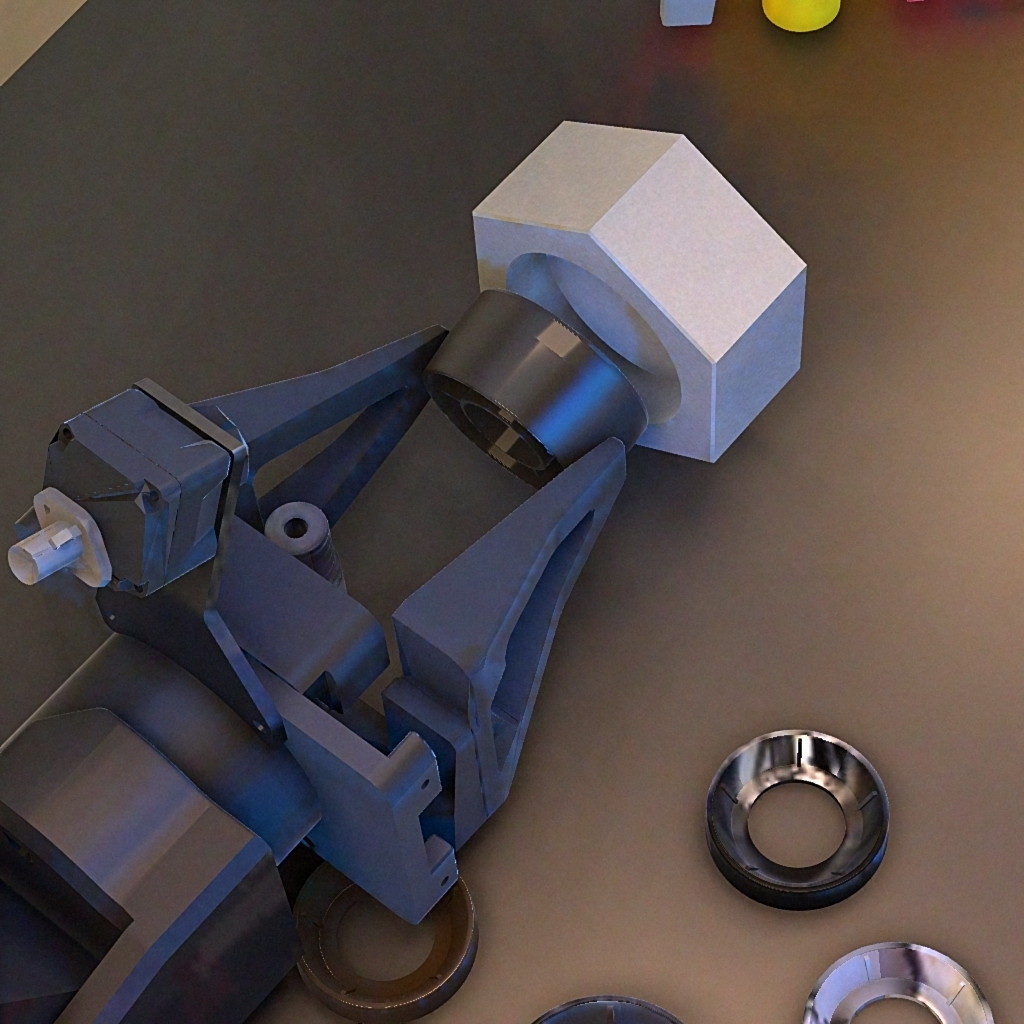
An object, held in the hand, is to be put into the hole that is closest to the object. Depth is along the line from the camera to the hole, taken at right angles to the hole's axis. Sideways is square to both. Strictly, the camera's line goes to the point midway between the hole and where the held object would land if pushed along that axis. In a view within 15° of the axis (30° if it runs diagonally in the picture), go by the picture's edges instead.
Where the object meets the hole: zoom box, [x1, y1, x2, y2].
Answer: [400, 150, 780, 530]
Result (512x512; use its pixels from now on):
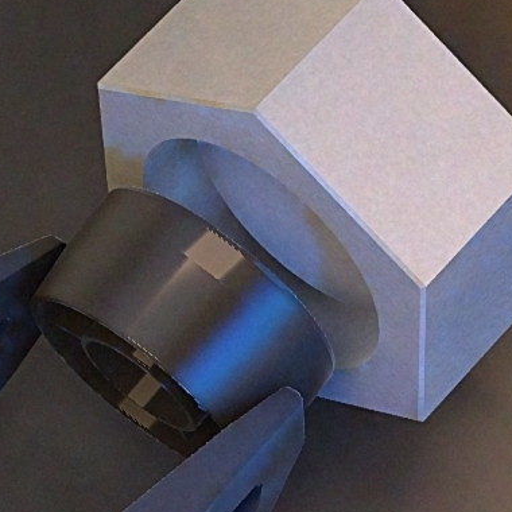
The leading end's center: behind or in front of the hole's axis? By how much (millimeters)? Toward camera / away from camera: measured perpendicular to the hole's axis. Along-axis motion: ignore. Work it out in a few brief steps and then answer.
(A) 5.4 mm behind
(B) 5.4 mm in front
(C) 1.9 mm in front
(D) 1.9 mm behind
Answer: Leading end at (222, 280), hole at (259, 255)
Gap along the axis ≈ 5.1 mm
Pushed straight in, it lands at (242, 260)
Its miss has a component of 14.7 px away from the viewer
Scale that way ≈ 2.73 px/mm
Offset = 14.7 / 2.73 = 5.4 mm
Answer: A
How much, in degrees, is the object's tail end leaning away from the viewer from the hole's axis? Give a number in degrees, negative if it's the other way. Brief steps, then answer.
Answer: Leading end at (222, 280)
20 mm back along its center line: (147, 373)
If it were straight, that would be at (145, 361)
The difference has a component of 8.8 px away from the viewer
At about 2.52 px/mm, that's 8.8 / 2.52 = 3.5 mm
Its tail end leans asin(3.5 / 20) = 10° that way, so its leading end points toward the viewer
Answer: +10
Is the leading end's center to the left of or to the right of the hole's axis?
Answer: left
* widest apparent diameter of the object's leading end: 287 px
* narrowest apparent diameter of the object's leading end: 77 px
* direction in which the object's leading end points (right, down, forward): [0.62, -0.76, 0.21]
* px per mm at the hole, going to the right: 6.2
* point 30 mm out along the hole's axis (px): (141, 378)
